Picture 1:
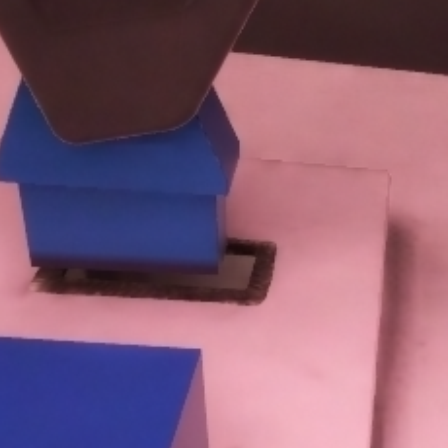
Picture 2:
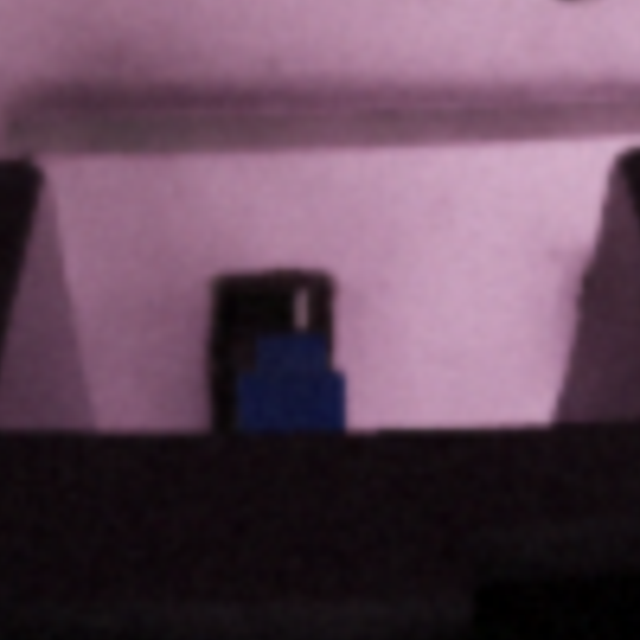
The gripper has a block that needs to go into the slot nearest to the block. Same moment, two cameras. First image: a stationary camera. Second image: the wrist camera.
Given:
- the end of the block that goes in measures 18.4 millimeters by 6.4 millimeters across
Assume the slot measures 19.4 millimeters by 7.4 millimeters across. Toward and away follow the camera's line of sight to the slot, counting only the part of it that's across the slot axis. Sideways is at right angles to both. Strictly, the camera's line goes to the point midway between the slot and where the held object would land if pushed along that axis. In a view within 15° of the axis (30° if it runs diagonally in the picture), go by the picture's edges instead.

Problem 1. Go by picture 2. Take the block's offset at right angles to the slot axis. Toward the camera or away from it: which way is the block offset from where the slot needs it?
Away
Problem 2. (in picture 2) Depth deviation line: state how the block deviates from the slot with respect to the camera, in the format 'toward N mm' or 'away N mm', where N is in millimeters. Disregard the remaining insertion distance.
away 2.7 mm
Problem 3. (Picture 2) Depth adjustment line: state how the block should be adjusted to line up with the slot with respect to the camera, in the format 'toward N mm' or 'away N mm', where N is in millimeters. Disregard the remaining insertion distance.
toward 2.7 mm
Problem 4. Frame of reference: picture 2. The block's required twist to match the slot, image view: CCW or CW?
CW
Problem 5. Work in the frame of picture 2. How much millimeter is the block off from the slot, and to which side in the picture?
1.6 mm to the right
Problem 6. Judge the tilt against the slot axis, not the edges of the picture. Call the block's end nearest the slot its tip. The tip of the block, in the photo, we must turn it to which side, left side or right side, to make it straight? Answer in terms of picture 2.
left
